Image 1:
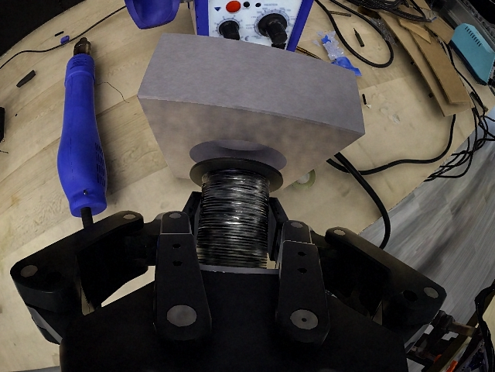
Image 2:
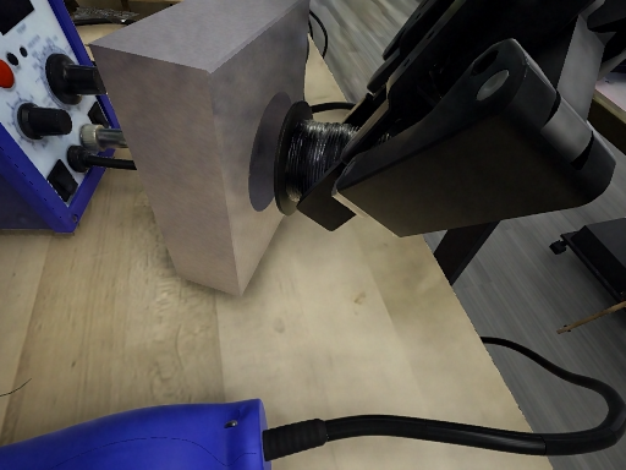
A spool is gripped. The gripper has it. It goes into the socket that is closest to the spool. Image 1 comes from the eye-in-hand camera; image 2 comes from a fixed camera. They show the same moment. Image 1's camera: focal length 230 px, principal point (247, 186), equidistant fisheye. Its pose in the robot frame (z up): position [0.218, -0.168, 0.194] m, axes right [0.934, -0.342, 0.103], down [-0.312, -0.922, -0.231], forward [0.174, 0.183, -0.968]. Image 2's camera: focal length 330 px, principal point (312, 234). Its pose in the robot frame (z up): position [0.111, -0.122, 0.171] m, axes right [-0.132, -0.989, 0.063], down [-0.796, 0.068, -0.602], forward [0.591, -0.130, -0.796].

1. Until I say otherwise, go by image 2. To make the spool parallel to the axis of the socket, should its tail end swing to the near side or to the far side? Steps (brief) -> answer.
If it were straight, the spool would be seen about 76° from end-on
It's seen about 72° from end-on
Its tail end leans 76 - 72 = 4° to the near side, so its leading end points to the far side
So: far side
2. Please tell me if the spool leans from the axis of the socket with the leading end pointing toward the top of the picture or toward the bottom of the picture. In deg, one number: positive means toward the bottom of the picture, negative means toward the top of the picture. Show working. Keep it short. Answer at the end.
Leading end at (294, 160)
10 mm back along its center line: (314, 163)
If it were straight, that would be at (314, 165)
The difference has a component of 1.8 px toward the top of the picture
At about 2.11 px/mm, that's 1.8 / 2.11 = 0.9 mm
Its tail end leans asin(0.9 / 10) = 5° that way, so its leading end points toward the bottom of the picture
So: 5
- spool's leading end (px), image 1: (236, 178)
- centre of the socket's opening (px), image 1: (237, 160)
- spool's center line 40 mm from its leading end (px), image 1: (230, 247)
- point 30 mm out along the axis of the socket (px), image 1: (233, 210)
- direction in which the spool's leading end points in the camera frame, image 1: [0.06, -0.94, 0.34]
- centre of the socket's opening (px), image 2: (273, 154)
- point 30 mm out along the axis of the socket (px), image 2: (331, 169)
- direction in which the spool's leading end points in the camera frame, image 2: [-0.96, -0.20, 0.21]
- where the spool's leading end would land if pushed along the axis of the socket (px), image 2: (273, 154)
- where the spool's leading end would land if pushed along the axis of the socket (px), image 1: (238, 160)
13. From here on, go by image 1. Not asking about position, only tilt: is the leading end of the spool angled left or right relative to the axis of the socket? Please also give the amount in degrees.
left, 1°
